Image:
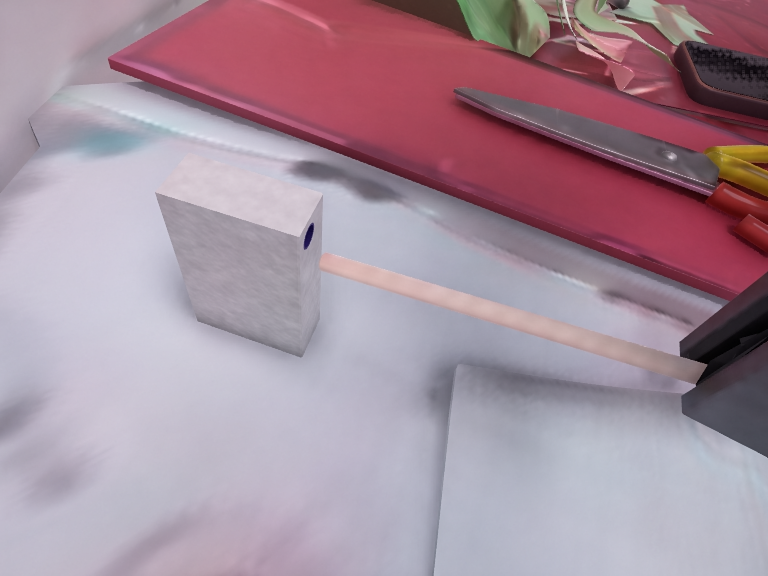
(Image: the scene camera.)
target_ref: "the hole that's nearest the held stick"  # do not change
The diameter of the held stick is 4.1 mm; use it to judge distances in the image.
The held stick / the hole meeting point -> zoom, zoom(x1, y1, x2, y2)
zoom(220, 140, 420, 340)
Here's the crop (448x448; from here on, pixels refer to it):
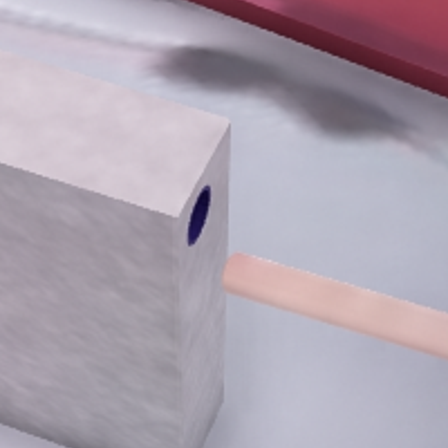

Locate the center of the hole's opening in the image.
[199, 215]

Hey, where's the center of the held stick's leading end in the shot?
[229, 271]

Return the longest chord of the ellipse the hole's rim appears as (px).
53 px

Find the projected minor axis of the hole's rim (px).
13 px

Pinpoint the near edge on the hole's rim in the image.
[192, 213]

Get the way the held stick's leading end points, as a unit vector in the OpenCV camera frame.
[-0.93, -0.28, 0.22]

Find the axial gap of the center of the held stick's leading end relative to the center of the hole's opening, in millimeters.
6.5 mm

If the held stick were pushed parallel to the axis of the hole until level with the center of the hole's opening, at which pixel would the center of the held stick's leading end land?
[165, 251]

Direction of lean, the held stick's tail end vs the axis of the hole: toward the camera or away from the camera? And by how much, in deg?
Toward, 8°

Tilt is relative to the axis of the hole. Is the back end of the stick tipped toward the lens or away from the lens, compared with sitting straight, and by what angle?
Toward the lens, 8°

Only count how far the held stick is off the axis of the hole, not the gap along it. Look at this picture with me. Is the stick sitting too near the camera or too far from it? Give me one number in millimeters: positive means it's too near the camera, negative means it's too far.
+8.3 mm

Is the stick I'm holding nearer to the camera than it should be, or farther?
It's nearer than it should be.

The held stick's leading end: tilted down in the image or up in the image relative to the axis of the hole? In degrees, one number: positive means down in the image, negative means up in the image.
1

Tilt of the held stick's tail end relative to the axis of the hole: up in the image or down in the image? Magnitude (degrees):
Up, 1°

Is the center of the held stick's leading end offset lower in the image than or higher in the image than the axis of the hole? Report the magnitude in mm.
Lower, 4.4 mm

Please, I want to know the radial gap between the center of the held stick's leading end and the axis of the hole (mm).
9.4 mm
